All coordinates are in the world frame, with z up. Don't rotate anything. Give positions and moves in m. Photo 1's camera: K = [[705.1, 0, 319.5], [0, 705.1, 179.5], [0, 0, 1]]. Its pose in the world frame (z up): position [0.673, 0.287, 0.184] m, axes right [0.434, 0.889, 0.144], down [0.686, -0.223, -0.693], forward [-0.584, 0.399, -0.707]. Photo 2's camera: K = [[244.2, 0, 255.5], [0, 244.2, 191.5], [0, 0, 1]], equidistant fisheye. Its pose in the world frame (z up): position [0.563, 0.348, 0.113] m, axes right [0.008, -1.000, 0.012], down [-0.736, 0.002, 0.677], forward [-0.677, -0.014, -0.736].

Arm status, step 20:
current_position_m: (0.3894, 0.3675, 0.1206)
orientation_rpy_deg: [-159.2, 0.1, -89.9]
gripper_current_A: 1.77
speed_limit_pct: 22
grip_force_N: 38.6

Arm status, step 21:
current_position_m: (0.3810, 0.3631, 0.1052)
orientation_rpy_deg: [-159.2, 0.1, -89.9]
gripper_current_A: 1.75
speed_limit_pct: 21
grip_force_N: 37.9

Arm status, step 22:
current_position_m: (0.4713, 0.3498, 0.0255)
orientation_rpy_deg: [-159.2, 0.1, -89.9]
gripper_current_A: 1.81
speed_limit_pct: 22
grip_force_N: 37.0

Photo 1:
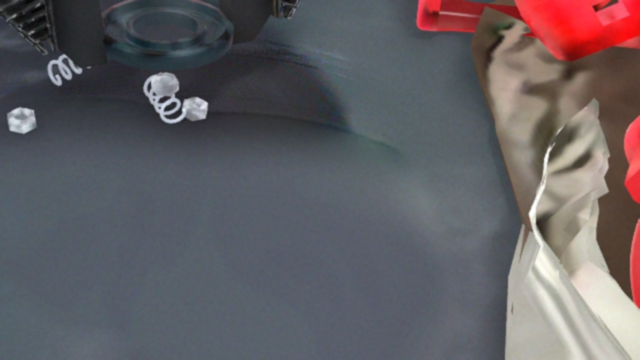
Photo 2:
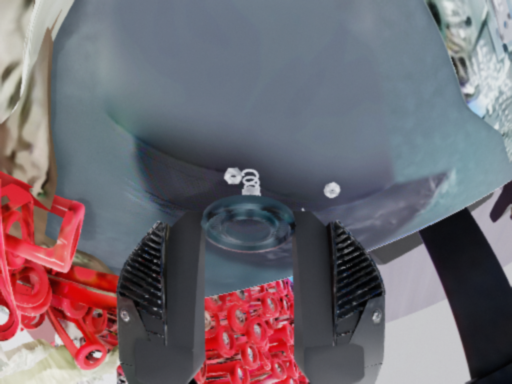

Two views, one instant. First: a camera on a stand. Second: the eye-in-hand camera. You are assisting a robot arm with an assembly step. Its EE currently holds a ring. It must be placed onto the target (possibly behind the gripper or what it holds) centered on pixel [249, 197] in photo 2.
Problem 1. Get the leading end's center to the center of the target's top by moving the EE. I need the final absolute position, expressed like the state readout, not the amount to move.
(0.4718, 0.3492, 0.0076)
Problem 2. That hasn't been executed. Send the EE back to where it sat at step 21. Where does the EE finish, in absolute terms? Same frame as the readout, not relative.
(0.3810, 0.3631, 0.1052)
